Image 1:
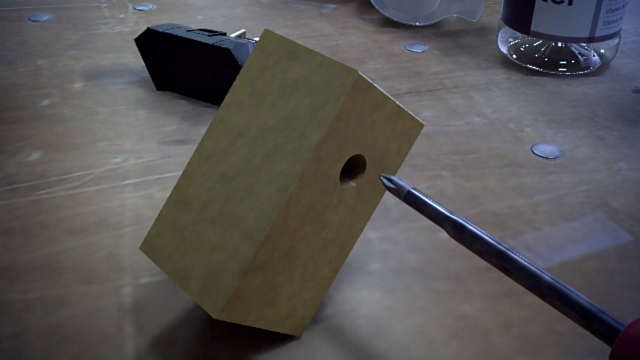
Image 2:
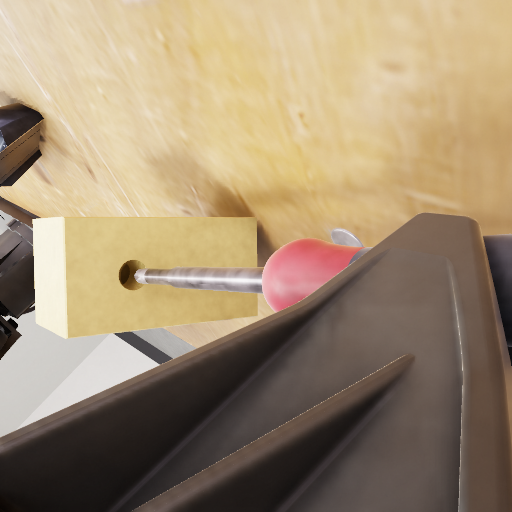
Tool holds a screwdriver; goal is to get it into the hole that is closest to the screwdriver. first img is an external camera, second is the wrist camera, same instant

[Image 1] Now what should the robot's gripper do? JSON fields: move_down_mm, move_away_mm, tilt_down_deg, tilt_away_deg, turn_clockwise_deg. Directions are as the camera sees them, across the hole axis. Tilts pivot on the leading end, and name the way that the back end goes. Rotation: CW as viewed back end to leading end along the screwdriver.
{"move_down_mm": 2.7, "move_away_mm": -0.5, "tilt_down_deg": -3, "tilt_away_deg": -2, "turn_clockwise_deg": 0}
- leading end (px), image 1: [380, 176]
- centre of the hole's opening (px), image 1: [353, 171]
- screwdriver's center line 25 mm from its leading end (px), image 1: [449, 221]
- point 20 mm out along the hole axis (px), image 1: [404, 201]
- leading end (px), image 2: [135, 275]
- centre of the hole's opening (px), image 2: [133, 275]
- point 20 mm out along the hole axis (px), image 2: [157, 278]
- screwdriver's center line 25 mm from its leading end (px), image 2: [173, 277]
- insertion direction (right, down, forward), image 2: [-0.57, -0.03, 0.82]
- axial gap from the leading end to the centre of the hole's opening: 8.8 mm
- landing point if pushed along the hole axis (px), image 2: [125, 274]
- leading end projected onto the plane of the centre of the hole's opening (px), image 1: [358, 163]
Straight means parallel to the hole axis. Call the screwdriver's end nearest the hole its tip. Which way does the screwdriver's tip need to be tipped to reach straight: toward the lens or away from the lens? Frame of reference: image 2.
Away from the lens, by 3°.
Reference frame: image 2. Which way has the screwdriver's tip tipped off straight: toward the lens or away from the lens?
Toward the lens, by 3°.
